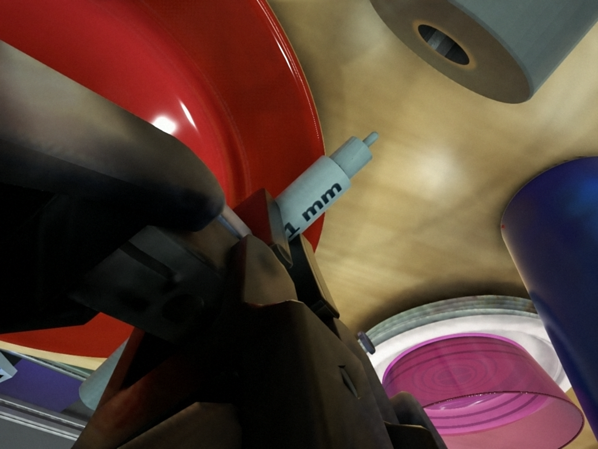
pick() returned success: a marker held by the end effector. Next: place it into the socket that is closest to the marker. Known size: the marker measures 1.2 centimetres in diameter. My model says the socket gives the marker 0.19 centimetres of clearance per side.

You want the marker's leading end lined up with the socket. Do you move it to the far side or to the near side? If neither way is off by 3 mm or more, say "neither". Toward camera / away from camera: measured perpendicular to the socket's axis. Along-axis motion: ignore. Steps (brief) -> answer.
Leading end at (377, 133), socket at (443, 45)
Gap along the axis ≈ 26.2 mm
Pushed straight in, it lands at (439, 51)
Its miss has a component of 6.6 px to the far side
Scale that way ≈ 1.15 px/mm
Offset = 6.6 / 1.15 = 5.7 mm
Final answer: near side

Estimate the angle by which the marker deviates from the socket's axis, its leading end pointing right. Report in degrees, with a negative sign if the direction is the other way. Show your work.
Leading end at (377, 133)
50 mm back along its center line: (247, 253)
If it were straight, that would be at (278, 262)
The difference has a component of 27.8 px left
At about 3.38 px/mm, that's 27.8 / 3.38 = 8.2 mm
Its tail end leans asin(8.2 / 50) = 9° that way, so its leading end points right
Final answer: 9

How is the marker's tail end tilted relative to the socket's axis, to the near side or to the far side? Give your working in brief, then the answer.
If it were straight, the marker would be seen about 88° from end-on
It's seen about 66° from end-on
Its tail end leans 88 - 66 = 22° to the near side, so its leading end points to the far side
Final answer: near side
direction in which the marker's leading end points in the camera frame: [0.73, -0.68, 0.11]
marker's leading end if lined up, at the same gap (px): (377, 132)
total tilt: 24°
